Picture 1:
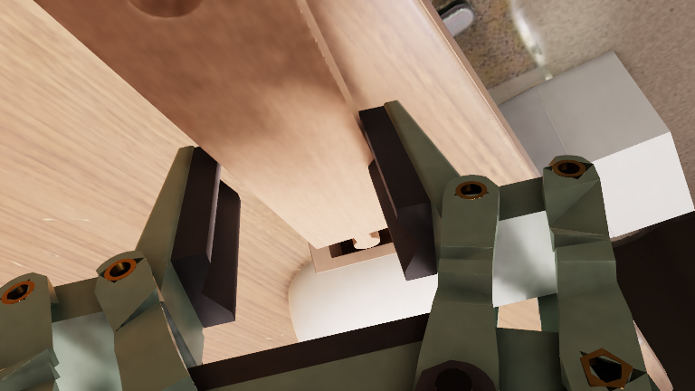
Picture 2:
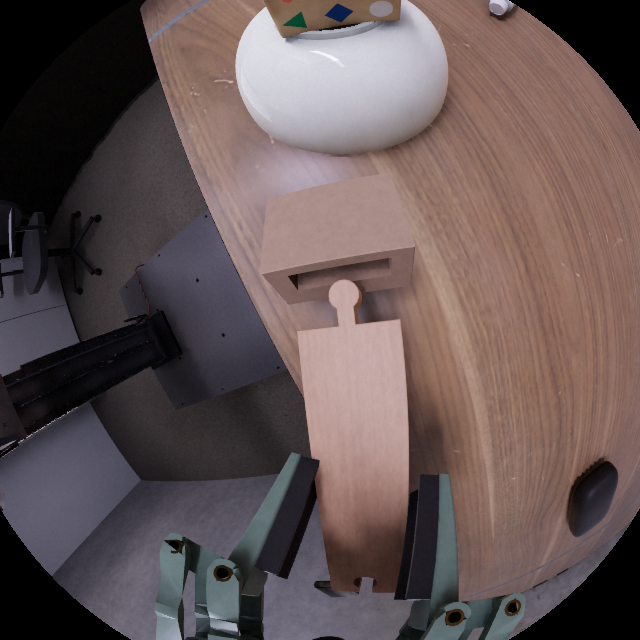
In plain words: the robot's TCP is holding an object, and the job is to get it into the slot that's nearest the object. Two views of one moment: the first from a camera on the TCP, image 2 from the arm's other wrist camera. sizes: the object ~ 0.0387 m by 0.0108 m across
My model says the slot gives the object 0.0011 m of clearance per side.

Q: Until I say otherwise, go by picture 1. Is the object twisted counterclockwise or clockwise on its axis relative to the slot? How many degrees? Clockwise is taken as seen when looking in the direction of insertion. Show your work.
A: Across its leading end, its midline runs from (359, 238) to (375, 233)
Matched to the slot, that would run from (359, 238) to (375, 234)
So it's rolled about 2° counterclockwise
Answer: 2 deg counterclockwise
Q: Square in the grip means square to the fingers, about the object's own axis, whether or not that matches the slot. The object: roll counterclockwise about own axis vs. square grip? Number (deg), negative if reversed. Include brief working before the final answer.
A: Across its leading end, its midline runs from (359, 238) to (375, 233)
Square in the fingers, that would run from (359, 238) to (375, 233)
So it's rolled about 0°
Answer: 0
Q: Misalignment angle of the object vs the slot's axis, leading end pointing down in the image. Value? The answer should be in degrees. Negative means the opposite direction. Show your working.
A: Leading end at (367, 236)
50 mm back along its center line: (335, 194)
If it were straight, that would be at (340, 237)
The difference has a component of 43.9 px up in the image
At about 2.86 px/mm, that's 43.9 / 2.86 = 15.3 mm
Its rear end leans asin(15.3 / 50) = 18° that way, so its leading end points down in the image
Answer: +18
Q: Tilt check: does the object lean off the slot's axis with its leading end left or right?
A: Right
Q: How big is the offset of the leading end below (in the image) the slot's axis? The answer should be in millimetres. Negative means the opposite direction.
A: +1.5
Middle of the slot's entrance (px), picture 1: (370, 233)
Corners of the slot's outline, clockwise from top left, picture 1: (324, 230), (411, 207), (418, 235), (331, 258)
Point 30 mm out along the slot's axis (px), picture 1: (357, 233)
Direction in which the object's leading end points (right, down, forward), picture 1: [0.26, 0.37, 0.89]
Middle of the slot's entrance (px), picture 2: (341, 274)
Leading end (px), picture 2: (344, 282)
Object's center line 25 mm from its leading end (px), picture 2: (351, 346)
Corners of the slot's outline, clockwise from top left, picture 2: (287, 275), (391, 257), (391, 275), (297, 290)
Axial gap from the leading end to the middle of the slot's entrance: 4.3 mm
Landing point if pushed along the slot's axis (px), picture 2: (343, 272)
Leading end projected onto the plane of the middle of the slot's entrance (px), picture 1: (369, 236)
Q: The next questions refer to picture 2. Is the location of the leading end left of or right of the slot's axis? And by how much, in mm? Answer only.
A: 0.9 mm right
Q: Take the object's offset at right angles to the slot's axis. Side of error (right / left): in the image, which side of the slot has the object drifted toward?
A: Right
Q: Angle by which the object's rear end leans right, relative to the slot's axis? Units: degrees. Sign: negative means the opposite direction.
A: +1
